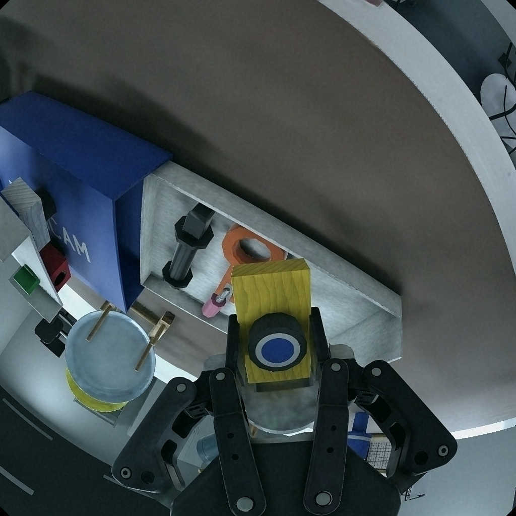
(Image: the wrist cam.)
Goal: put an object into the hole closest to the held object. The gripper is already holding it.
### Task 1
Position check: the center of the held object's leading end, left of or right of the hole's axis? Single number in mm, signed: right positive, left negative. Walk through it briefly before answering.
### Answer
Leading end at (278, 371), hole at (282, 377)
Gap along the axis ≈ 6.6 mm
Pushed straight in, it lands at (278, 375)
Its miss has a component of 3.5 px left
Scale that way ≈ 1.44 px/mm
Offset = 3.5 / 1.44 = 2.4 mm
=> -2.4

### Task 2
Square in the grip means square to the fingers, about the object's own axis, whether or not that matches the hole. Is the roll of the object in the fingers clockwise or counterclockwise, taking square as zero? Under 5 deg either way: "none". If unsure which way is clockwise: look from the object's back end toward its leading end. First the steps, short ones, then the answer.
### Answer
Across its leading end, its midline runs from (249, 374) to (308, 368)
Square in the fingers, that would run from (249, 373) to (308, 369)
So it's rolled about 2° counterclockwise
=> none

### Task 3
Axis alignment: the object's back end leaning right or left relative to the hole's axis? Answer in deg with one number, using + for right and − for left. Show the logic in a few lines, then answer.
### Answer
Leading end at (278, 371)
50 mm back along its center line: (273, 309)
If it were straight, that would be at (275, 338)
The difference has a component of 0.5 px left
At about 1.87 px/mm, that's 0.5 / 1.87 = 0.3 mm
Its back end leans asin(0.3 / 50) = 0° that way
=> 0

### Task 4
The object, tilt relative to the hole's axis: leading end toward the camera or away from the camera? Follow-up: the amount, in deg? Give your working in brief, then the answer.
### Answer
Leading end at (278, 371)
50 mm back along its center line: (273, 309)
If it were straight, that would be at (275, 338)
The difference has a component of 33.3 px away from the camera
At about 1.57 px/mm, that's 33.3 / 1.57 = 21.2 mm
Its back end leans asin(21.2 / 50) = 25° that way, so its leading end points toward the camera
=> toward, 25 deg

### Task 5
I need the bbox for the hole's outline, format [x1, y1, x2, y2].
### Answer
[252, 361, 313, 392]

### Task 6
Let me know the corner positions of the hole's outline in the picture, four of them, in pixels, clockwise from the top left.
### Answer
(252, 367), (309, 361), (313, 385), (253, 392)

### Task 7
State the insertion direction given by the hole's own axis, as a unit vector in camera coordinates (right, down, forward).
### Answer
[0.10, 0.73, 0.68]
